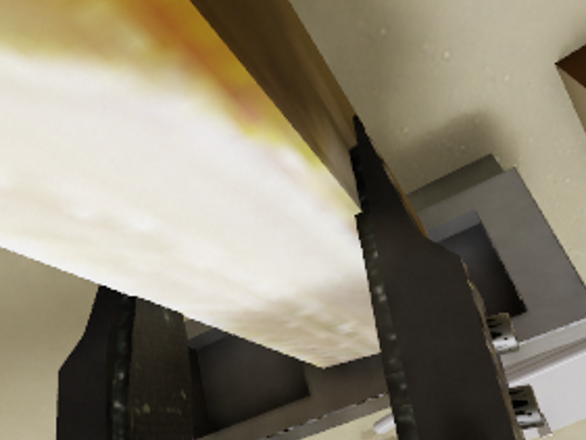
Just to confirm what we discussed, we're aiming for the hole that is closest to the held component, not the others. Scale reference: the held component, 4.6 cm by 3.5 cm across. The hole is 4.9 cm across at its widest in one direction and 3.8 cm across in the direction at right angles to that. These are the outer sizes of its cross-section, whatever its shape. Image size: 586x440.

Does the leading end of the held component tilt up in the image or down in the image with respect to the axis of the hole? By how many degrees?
Up, 1°
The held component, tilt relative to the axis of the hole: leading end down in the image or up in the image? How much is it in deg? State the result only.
Up, 1°
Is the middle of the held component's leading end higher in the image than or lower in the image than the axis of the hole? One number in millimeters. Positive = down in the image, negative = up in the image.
2.7
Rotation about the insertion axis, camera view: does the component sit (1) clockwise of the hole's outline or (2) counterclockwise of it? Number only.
1
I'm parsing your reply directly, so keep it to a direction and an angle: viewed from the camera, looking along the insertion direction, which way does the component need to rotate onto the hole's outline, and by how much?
counterclockwise 6°
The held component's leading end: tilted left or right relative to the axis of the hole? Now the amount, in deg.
Left, 1°
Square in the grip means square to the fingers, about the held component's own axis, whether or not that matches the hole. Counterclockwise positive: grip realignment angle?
-2°
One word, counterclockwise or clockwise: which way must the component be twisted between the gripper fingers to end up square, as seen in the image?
clockwise
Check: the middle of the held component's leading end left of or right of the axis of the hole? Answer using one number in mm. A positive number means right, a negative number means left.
-17.1
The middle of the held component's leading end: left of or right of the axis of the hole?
Left
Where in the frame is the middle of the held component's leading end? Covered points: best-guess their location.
(375, 299)
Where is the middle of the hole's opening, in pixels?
(427, 287)
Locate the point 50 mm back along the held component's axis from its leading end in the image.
(319, 252)
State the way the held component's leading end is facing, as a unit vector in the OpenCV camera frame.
[0.44, 0.34, 0.83]
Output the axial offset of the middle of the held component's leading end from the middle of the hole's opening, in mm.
3.8 mm
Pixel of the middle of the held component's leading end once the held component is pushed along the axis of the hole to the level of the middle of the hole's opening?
(378, 302)
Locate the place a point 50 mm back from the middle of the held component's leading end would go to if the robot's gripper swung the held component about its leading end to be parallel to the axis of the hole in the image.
(315, 251)
